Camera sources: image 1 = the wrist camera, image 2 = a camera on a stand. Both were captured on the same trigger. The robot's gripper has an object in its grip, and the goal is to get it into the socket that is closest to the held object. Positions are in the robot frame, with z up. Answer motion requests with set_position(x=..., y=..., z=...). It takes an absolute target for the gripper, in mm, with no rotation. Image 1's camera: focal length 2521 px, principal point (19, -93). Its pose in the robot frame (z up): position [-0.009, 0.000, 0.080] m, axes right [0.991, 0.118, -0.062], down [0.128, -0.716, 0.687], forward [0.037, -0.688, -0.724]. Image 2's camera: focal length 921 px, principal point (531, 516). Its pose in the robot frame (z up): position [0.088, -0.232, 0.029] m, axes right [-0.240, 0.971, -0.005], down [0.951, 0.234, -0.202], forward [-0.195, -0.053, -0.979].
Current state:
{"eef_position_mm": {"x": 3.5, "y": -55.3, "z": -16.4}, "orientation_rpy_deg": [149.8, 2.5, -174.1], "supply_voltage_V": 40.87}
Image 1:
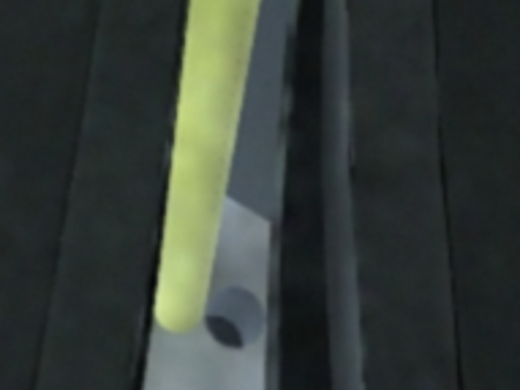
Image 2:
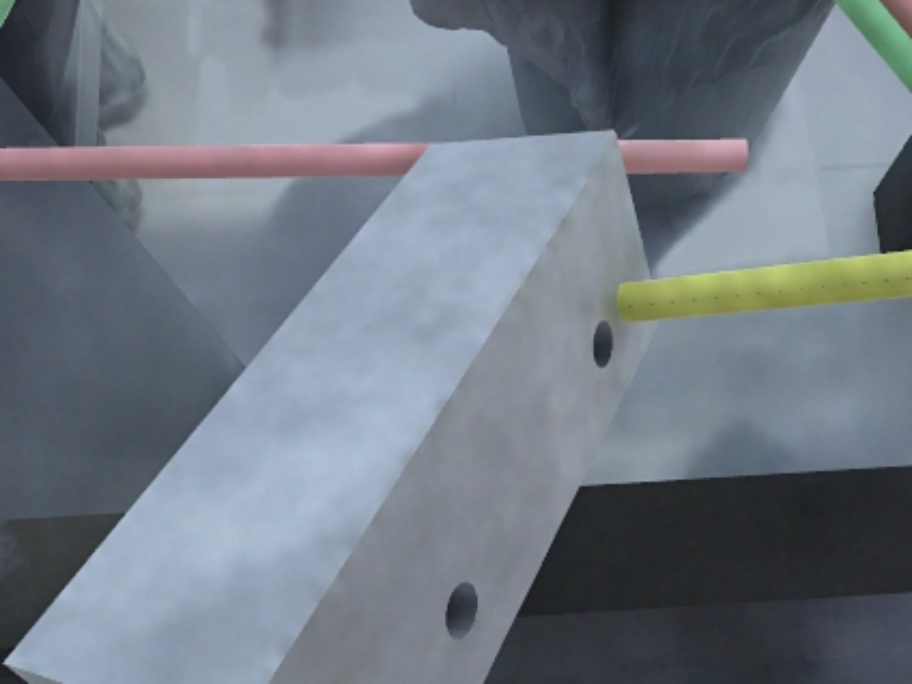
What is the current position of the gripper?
{"x": 3.5, "y": -55.3, "z": -16.4}
